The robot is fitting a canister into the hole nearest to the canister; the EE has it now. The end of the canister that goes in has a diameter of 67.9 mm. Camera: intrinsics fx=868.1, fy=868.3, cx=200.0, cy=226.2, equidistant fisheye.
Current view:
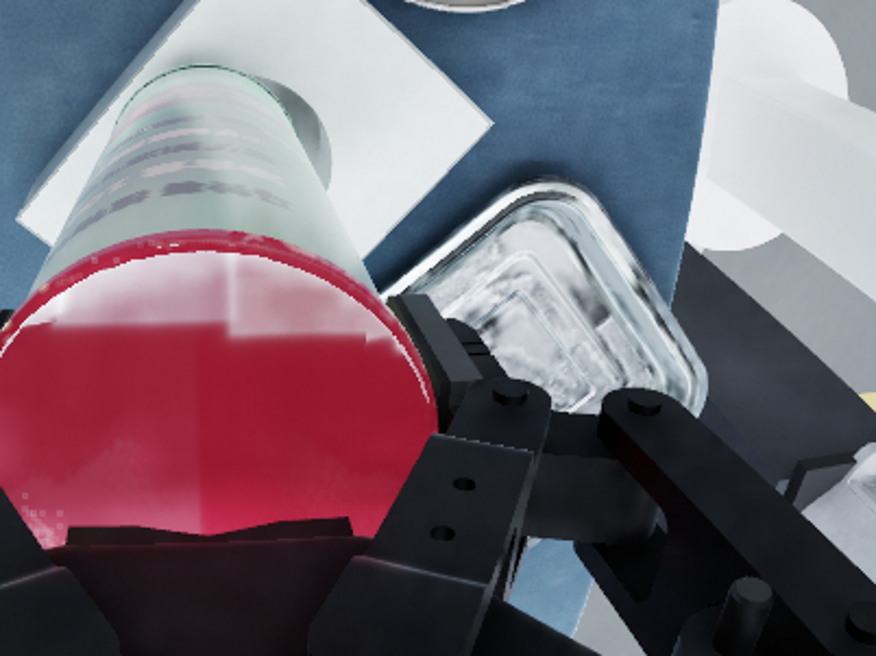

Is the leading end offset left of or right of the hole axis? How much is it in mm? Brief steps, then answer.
Leading end at (203,158), hole at (238,167)
Gap along the axis ≈ 3.8 mm
Pushed straight in, it lands at (203,154)
Its miss has a component of 33.8 px left
Scale that way ≈ 2.75 px/mm
Offset = 33.8 / 2.75 = 12.3 mm
So: Left, 12.3 mm
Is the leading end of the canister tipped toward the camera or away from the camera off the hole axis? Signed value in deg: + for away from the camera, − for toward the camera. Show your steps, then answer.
If it were straight, the canister would be seen about 18° from end-on
It's seen about 13° from end-on
Its back end leans 18 - 13 = 5° toward the camera, so its leading end points away from the camera
So: 5
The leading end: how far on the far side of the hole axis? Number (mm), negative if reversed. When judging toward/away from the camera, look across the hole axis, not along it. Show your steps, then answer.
Leading end at (203,158), hole at (238,167)
Gap along the axis ≈ 3.8 mm
Pushed straight in, it lands at (203,154)
Its miss has a component of 15.4 px toward the camera
Scale that way ≈ 2.62 px/mm
Offset = 15.4 / 2.62 = 5.9 mm
So: -5.9
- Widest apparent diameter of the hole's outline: 189 px
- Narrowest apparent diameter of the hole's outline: 178 px
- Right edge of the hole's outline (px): (332,159)
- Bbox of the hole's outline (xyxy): [143, 74, 332, 253]
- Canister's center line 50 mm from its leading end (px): (203,194)
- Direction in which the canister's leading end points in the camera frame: [0.00, -0.30, 0.96]
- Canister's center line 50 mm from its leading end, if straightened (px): (204,208)
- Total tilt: 5°
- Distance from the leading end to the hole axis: 13.6 mm
